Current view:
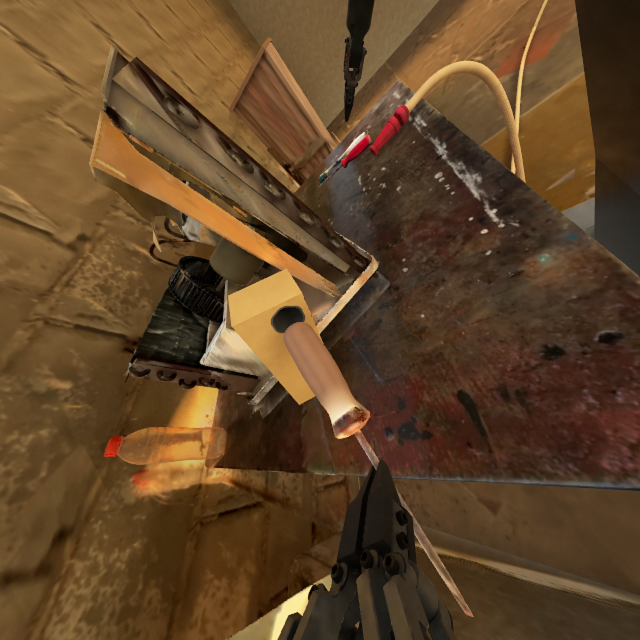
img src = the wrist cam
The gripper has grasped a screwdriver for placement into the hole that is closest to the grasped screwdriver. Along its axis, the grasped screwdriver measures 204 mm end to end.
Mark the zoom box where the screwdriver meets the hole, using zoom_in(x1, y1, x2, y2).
zoom_in(230, 250, 420, 440)
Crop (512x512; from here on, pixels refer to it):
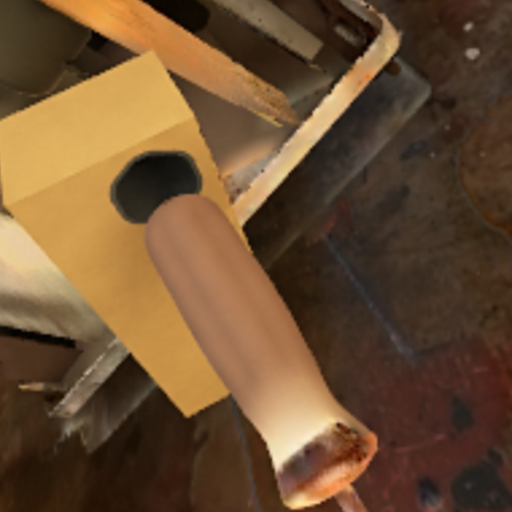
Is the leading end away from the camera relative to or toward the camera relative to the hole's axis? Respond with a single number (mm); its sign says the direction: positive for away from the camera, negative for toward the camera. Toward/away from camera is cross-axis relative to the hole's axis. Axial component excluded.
-1
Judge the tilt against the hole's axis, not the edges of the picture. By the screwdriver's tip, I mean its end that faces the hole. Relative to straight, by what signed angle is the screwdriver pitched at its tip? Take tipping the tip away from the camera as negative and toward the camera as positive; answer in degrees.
+17°
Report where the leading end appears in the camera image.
(172, 211)
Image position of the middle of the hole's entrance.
(157, 188)
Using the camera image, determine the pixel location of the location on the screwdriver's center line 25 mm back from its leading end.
(205, 265)
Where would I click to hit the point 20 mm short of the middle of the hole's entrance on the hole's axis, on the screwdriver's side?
(172, 221)
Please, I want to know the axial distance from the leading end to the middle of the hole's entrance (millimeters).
16
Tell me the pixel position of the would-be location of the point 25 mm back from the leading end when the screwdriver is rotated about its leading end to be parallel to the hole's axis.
(194, 258)
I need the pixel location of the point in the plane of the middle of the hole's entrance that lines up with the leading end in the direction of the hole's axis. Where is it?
(160, 185)
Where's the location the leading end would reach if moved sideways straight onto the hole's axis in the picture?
(169, 214)
